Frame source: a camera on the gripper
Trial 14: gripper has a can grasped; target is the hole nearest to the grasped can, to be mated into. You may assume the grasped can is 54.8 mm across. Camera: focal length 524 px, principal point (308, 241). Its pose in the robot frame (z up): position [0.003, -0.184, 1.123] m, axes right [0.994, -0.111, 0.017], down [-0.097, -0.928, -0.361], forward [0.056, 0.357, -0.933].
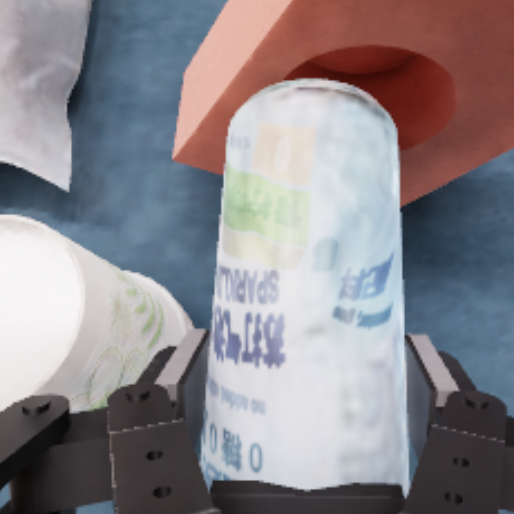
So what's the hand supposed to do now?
Swing the can's back end 2.5° toward the camera, pivoting on its leading end. Shift the can 16.7 mm right and 5.2 mm toward the camera. Then push it straight in.

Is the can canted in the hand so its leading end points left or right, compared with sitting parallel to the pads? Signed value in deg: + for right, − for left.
0.2

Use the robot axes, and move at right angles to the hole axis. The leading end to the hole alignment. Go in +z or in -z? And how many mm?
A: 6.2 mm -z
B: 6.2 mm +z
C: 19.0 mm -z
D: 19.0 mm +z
B

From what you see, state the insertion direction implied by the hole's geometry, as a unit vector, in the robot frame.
[0.14, 0.99, 0.00]

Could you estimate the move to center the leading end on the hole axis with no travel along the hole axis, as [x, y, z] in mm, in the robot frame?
[16.2, -2.3, 6.2]
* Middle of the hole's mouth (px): (364, 109)
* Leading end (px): (313, 122)
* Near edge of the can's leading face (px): (309, 76)
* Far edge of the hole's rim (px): (360, 156)
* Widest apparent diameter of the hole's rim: 184 px
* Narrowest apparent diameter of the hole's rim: 110 px
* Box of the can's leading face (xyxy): [239, 76, 387, 157]
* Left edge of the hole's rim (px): (274, 109)
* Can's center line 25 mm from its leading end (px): (311, 191)
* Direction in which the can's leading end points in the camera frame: [0.03, -0.95, 0.32]
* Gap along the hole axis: 1.2 mm
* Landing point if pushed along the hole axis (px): (313, 119)
